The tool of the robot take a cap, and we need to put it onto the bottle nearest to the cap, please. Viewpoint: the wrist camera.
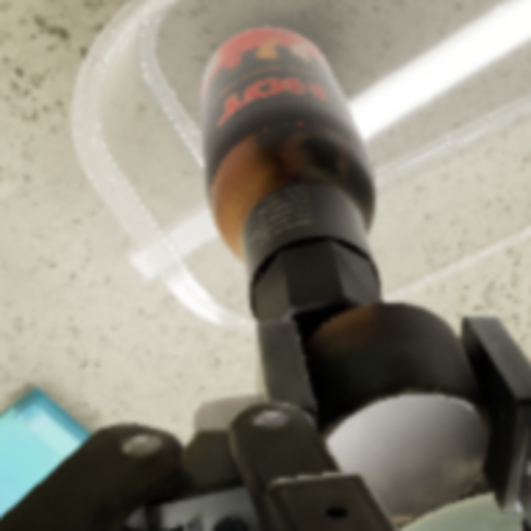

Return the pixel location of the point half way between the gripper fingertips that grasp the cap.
(375, 364)
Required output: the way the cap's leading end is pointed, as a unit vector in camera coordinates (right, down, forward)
[-0.04, -0.56, 0.83]
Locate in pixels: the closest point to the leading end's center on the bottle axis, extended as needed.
(335, 383)
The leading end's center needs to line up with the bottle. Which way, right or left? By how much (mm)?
Left, 8.9 mm
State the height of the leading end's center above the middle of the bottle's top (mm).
9.4 mm
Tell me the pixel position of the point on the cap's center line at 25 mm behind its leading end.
(402, 462)
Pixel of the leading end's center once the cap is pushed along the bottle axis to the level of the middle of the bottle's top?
(371, 343)
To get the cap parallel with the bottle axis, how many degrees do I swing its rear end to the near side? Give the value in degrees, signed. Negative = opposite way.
0
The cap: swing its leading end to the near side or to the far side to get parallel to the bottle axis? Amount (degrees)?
0°
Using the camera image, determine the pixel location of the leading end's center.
(379, 372)
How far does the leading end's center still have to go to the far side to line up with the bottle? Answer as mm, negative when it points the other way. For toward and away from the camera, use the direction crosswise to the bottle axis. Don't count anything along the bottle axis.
0.1
